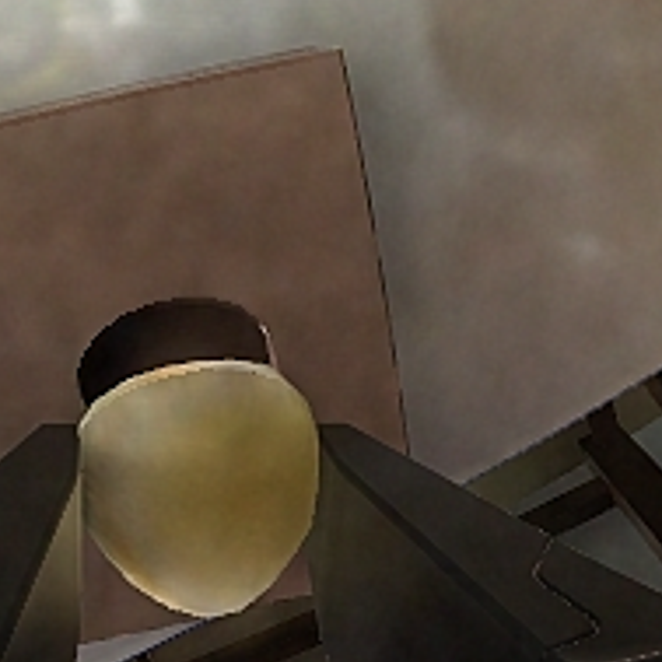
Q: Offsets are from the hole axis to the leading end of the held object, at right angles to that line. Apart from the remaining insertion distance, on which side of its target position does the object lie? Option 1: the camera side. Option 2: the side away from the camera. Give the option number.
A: 1
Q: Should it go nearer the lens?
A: No
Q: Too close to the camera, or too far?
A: Too close.
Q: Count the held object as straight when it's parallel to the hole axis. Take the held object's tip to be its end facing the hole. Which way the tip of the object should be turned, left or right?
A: It should be turned to the left.
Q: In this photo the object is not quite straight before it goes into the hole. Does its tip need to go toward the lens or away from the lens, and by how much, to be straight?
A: Away from the lens, 11°
